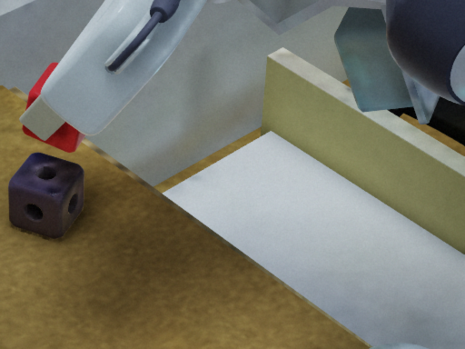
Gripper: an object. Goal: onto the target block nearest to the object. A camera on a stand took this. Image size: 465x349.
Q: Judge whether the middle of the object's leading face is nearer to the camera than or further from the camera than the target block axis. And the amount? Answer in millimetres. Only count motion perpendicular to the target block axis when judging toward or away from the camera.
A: 9.3 mm further
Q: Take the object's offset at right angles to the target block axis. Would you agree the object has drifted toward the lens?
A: No
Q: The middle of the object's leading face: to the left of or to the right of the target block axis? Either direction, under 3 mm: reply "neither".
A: right
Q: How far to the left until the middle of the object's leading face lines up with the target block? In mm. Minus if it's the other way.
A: 6.7
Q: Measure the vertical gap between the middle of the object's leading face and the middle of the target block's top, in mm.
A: 24.9
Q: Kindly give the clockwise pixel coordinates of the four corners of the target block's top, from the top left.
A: (33, 148), (84, 164), (59, 197), (7, 181)
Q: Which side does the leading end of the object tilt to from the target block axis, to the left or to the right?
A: left
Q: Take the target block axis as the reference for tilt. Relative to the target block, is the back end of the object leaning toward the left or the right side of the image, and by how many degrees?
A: Toward the right side, 8.9 degrees
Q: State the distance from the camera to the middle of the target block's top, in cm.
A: 101.3 cm
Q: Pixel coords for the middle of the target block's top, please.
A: (46, 172)
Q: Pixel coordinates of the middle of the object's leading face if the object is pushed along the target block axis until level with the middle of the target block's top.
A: (57, 162)
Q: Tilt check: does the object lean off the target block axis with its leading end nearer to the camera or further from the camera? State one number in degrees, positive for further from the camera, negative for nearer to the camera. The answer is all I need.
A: 5.5
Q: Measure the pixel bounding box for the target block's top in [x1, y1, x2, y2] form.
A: [7, 148, 84, 197]
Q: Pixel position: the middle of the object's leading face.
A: (57, 128)
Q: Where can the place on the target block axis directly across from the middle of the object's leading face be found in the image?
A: (46, 138)
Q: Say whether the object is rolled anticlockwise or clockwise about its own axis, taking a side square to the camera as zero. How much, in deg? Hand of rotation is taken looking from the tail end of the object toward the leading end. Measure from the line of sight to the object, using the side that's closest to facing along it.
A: 15.8° clockwise
